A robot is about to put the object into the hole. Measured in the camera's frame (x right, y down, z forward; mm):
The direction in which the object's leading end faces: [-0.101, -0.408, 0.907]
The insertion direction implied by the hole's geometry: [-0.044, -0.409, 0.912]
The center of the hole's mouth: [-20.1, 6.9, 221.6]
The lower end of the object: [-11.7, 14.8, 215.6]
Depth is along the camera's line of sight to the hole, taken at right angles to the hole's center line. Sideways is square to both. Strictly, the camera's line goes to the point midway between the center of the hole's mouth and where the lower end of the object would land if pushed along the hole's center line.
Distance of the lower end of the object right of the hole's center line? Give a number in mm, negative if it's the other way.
+8
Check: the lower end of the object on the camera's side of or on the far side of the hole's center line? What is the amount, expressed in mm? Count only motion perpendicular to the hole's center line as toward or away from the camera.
4 mm to the far side
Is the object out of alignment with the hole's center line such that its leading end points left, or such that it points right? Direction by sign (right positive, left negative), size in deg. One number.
-3
